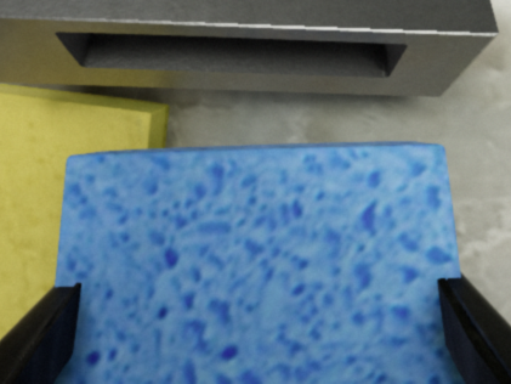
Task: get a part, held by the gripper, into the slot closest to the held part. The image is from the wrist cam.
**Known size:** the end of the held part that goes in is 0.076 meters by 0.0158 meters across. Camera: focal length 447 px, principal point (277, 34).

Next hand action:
Tilt the part's rear end 4 deg left and 16 deg closer to the camera, pivoting on its leading end. Shift the part 7 mm left and 1 mm closer to the camera. Then slide it straight in.
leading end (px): (258, 144)
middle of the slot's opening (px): (234, 56)
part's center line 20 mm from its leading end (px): (260, 244)
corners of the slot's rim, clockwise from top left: (52, 31), (409, 43), (388, 77), (80, 67)
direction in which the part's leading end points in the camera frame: [-0.03, -0.97, 0.25]
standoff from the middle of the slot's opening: 20 mm
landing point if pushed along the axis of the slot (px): (262, 60)
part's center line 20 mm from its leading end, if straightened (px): (254, 246)
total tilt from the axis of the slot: 16 deg
